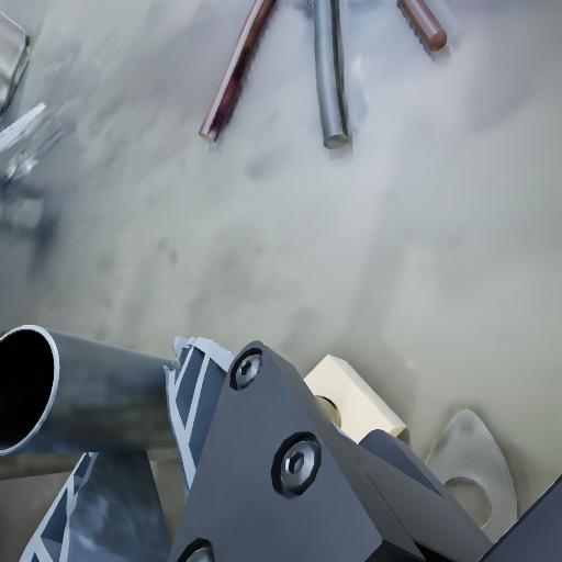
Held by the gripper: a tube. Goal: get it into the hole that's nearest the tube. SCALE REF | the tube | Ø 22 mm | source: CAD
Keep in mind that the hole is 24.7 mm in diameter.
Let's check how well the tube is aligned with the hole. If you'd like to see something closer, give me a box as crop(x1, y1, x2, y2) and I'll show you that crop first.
crop(250, 370, 360, 480)
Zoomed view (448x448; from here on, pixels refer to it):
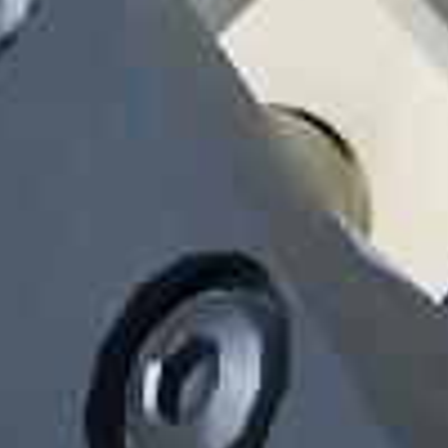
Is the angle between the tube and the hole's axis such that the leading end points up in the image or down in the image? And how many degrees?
down, 2°
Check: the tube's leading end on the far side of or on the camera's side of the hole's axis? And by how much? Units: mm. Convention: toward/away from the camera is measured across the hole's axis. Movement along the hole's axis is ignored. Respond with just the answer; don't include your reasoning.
0 mm
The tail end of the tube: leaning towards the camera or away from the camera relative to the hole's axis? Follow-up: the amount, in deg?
towards, 1°
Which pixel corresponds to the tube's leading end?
(268, 206)
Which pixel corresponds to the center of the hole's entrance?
(273, 209)
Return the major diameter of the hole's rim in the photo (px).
216 px
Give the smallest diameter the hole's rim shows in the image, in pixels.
191 px
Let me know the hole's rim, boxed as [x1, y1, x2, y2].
[179, 103, 372, 319]
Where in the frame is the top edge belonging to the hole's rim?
(268, 103)
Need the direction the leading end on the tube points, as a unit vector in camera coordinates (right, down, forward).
[0.40, 0.32, 0.86]
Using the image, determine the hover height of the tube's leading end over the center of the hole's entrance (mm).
3 mm
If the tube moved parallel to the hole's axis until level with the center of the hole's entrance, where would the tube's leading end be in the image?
(276, 206)
